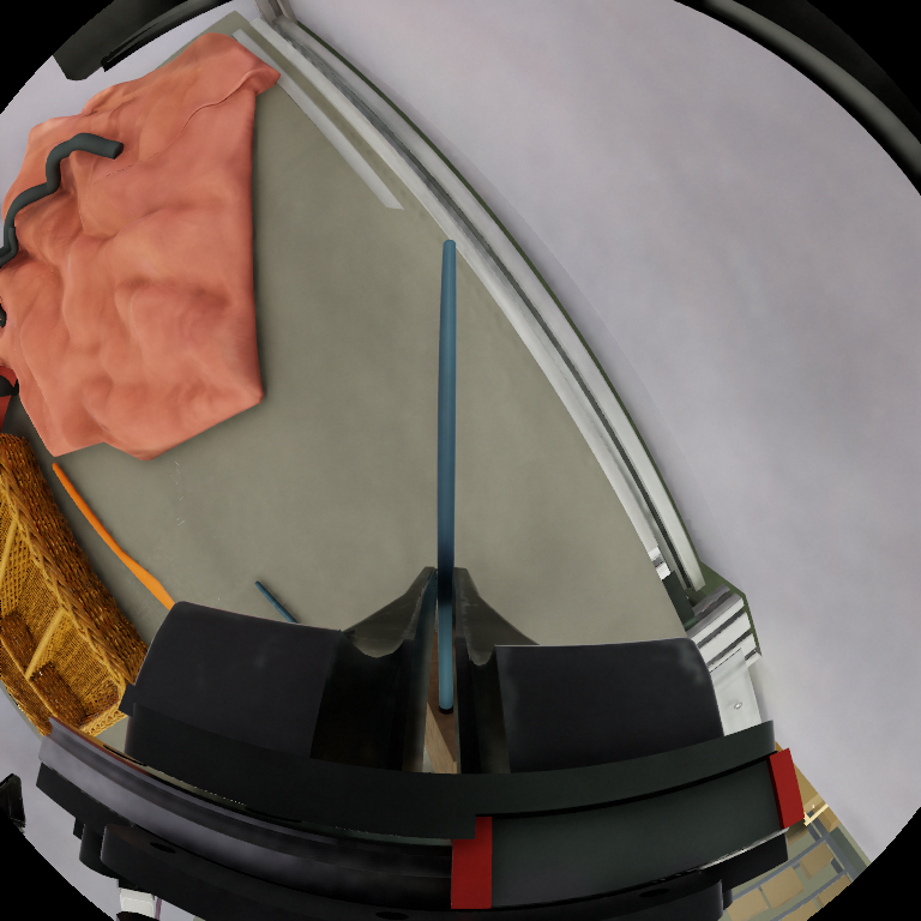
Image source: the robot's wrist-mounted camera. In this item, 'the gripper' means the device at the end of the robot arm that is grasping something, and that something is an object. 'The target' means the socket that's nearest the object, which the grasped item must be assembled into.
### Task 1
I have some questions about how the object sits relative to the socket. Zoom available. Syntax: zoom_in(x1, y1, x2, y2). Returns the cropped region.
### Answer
zoom_in(400, 620, 520, 740)
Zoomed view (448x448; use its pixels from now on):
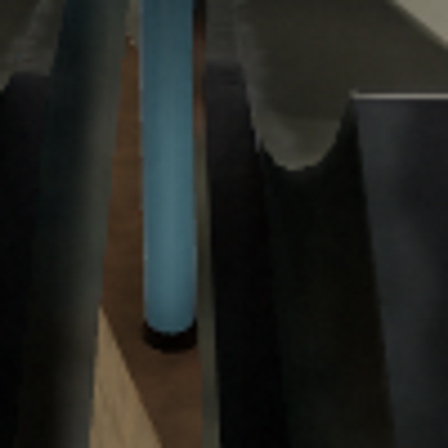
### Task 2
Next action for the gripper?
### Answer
Swing the object's tail end 11° away from the camera, pivoting on its leading end. Then push it straight in.
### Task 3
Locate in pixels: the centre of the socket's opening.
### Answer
[171, 331]
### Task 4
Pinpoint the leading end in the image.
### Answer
[170, 317]
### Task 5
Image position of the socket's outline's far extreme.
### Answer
[171, 311]
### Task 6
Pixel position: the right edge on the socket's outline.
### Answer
[202, 332]
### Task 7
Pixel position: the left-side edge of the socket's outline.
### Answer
[139, 331]
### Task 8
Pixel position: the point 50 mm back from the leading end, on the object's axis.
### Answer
[169, 72]
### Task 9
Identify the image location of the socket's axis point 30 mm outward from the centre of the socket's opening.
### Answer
[172, 167]
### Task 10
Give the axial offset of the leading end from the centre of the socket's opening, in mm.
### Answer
2.8 mm
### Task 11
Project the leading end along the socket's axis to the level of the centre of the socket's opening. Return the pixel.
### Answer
[170, 331]
